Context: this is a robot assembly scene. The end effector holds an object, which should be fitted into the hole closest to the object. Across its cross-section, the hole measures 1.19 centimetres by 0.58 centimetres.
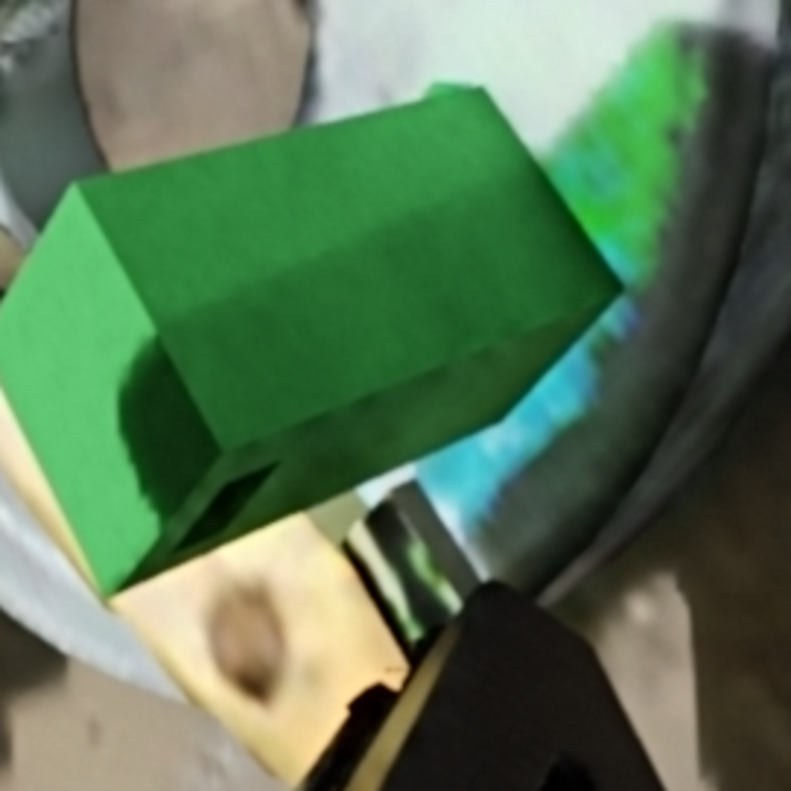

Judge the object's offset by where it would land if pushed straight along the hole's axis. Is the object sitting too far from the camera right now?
Yes
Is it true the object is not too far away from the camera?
No
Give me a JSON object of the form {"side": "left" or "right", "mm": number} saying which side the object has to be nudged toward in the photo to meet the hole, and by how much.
{"side": "left", "mm": 11}
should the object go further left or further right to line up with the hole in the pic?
further left
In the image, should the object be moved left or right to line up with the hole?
Left
